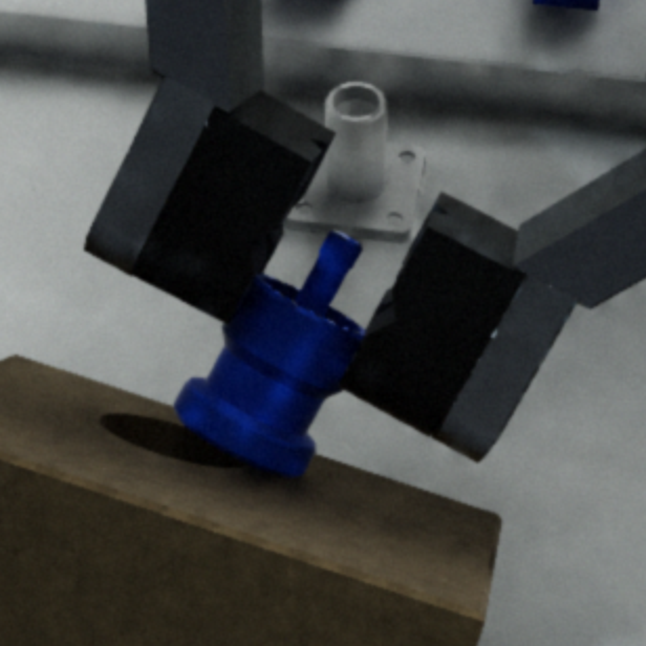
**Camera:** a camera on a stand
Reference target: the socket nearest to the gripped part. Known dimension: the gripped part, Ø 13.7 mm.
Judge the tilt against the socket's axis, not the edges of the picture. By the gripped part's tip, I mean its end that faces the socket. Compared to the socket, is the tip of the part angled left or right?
Left.

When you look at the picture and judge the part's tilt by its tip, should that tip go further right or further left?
The tip should go further right.

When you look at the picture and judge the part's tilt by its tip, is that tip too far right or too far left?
The tip is too far left.

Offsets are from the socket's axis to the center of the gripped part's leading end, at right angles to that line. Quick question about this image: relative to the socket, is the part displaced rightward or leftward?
It's displaced rightward.
